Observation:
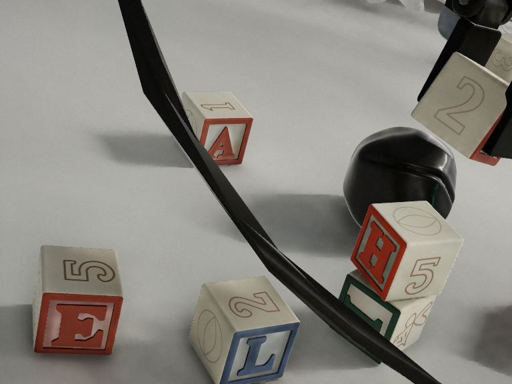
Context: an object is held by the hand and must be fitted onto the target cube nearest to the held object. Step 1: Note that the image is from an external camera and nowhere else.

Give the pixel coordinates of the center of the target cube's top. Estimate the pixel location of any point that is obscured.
(417, 220)
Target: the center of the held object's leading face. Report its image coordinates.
(452, 141)
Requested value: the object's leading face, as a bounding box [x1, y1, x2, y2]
[408, 115, 495, 167]
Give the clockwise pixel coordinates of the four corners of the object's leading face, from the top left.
(408, 115), (436, 125), (495, 167), (469, 160)
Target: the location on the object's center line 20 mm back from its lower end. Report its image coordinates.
(482, 99)
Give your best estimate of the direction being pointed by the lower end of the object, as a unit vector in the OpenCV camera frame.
[-0.52, 0.81, 0.26]
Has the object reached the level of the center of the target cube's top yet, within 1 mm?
No
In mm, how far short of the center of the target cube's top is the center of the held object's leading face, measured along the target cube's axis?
39.5 mm
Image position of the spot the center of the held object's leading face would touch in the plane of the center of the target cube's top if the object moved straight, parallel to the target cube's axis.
(420, 223)
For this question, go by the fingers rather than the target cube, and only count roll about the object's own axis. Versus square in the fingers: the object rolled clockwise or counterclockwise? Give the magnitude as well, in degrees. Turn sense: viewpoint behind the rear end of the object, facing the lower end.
11 degrees counterclockwise
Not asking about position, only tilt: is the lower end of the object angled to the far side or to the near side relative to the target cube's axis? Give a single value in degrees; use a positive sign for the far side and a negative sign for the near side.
-17
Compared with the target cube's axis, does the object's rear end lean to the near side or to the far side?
Far side
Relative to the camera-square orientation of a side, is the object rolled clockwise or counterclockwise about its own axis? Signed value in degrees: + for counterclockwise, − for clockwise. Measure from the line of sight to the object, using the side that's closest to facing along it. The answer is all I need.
-21
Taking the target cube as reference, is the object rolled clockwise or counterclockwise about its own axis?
Counterclockwise
